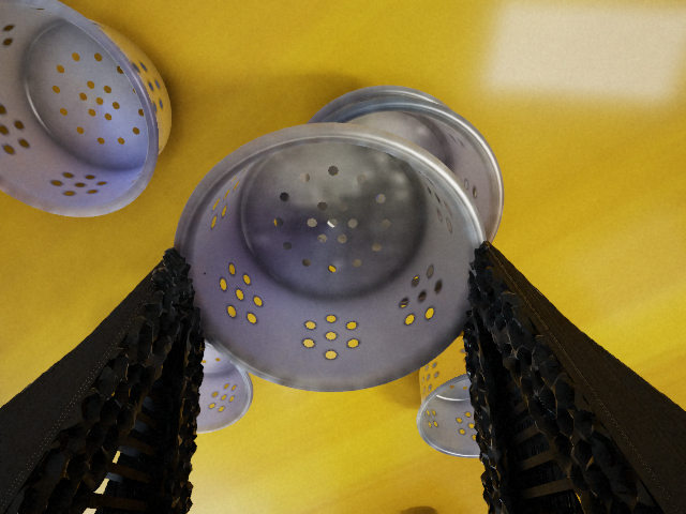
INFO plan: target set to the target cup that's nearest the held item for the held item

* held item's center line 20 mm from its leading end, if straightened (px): (331, 253)
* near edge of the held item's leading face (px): (317, 127)
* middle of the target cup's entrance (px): (388, 219)
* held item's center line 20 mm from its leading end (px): (332, 252)
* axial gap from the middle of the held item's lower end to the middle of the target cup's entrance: 0.3 cm
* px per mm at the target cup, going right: 3.1
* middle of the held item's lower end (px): (332, 222)
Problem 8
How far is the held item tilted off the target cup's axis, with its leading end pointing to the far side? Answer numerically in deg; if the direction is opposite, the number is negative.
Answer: 1
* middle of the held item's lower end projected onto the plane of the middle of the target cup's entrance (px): (332, 218)
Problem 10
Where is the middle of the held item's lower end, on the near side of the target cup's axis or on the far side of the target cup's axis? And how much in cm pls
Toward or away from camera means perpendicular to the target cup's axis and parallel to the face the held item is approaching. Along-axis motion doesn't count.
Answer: near side, 0.3 cm
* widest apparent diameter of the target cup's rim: 211 px
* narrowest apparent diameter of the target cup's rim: 189 px
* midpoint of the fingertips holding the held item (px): (331, 252)
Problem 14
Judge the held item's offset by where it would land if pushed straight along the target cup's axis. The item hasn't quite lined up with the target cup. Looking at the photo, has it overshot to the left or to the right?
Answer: It has overshot to the left.
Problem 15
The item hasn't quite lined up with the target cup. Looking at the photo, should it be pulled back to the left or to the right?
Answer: It should be pulled back to the right.
